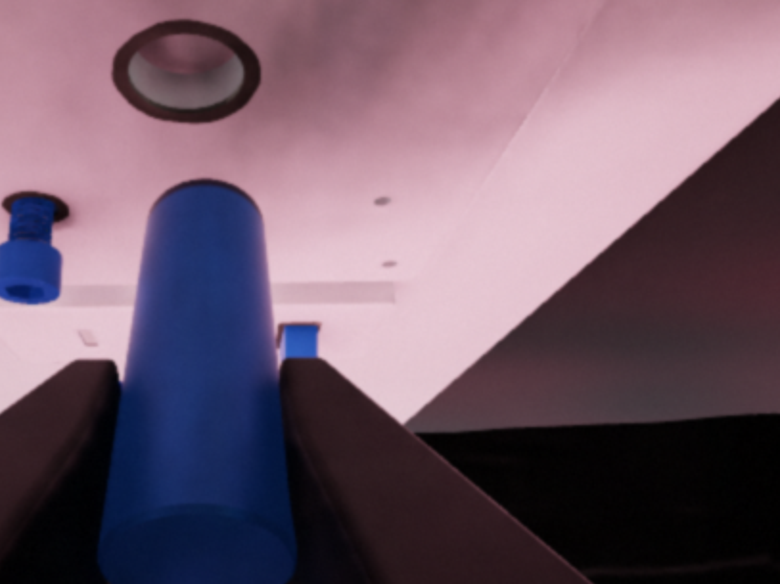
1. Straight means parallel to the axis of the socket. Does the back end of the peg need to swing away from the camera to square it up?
Yes

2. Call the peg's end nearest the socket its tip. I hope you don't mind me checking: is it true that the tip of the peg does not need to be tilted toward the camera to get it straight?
No

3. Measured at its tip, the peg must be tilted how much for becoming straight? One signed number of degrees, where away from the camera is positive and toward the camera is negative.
-29°

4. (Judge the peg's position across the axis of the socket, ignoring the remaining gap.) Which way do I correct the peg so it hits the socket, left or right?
left

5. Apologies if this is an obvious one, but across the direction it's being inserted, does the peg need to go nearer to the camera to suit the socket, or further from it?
nearer

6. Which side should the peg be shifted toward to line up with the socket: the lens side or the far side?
the lens side

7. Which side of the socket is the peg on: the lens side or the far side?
the far side
